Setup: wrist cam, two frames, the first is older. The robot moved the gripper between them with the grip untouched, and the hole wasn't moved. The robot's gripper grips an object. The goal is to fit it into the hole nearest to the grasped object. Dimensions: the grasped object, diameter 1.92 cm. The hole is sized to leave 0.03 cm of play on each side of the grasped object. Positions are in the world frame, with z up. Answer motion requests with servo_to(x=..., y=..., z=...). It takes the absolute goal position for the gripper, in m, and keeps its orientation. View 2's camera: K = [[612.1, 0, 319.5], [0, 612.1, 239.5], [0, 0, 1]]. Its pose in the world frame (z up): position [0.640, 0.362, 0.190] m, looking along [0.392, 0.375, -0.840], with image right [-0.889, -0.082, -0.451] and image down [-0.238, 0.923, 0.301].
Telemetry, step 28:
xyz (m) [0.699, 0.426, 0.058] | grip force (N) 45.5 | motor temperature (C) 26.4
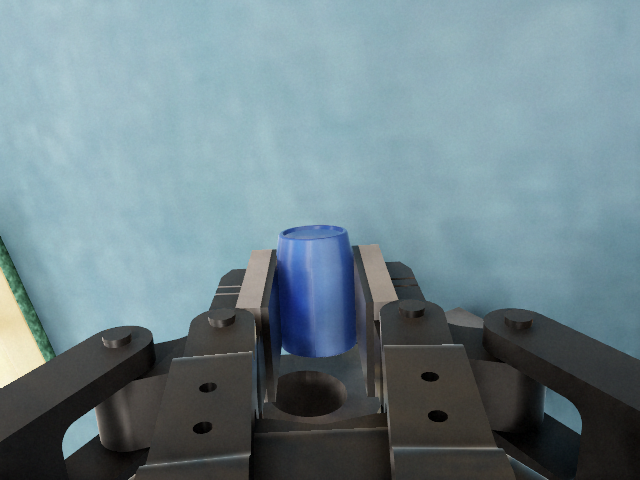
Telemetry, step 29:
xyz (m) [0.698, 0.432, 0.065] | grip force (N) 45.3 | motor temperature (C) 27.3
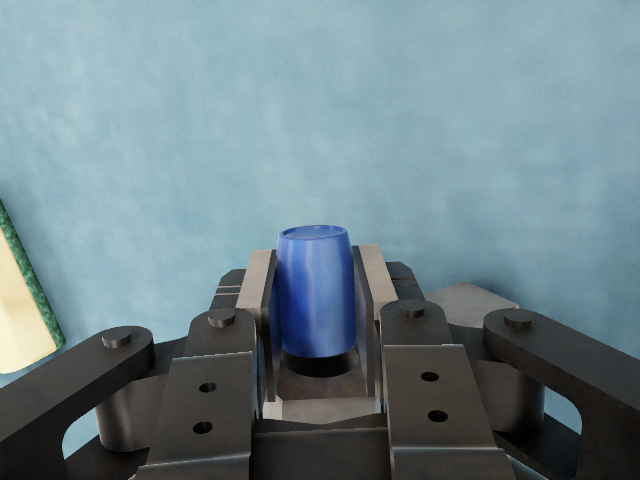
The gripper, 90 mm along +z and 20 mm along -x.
servo_to(x=0.678, y=0.432, z=0.155)

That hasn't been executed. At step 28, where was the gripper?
[0.699, 0.426, 0.058]
